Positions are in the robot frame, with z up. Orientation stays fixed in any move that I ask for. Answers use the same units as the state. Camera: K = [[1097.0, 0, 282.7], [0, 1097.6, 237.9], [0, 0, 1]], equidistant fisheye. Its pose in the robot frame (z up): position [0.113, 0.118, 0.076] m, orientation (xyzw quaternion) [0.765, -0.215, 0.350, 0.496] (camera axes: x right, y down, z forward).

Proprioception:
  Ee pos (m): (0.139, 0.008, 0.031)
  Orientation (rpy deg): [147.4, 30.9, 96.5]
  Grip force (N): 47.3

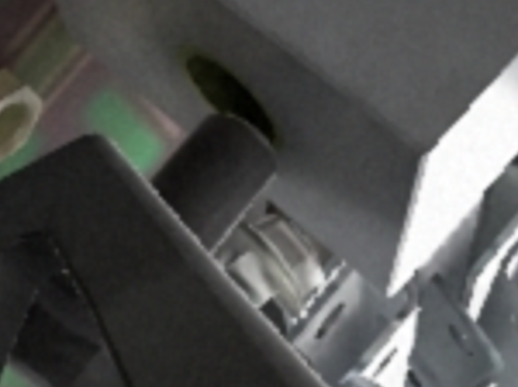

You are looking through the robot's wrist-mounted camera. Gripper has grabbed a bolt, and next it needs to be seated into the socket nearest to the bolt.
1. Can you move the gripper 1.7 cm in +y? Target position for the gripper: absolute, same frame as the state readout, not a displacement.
(0.139, 0.025, 0.031)
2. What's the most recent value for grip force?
47.3 N
